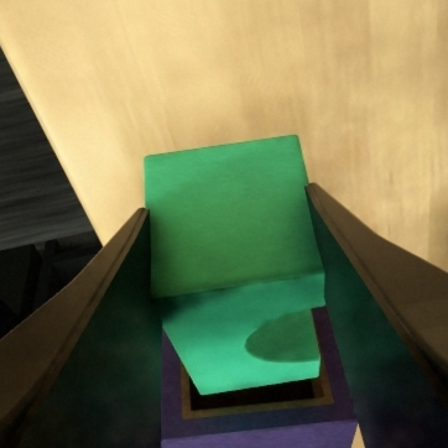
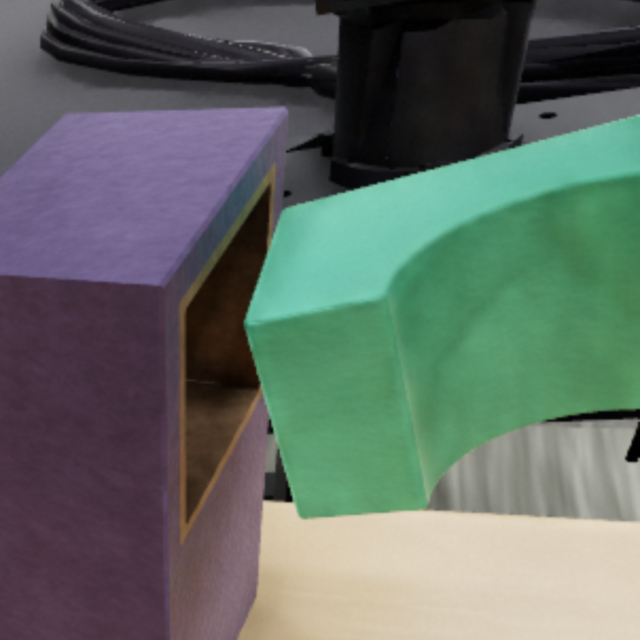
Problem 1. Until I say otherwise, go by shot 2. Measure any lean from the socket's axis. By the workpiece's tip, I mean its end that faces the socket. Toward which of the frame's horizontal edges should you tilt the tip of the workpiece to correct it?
Toward the top edge
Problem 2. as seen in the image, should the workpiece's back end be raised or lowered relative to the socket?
it should be lowered.
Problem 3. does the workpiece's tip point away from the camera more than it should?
yes
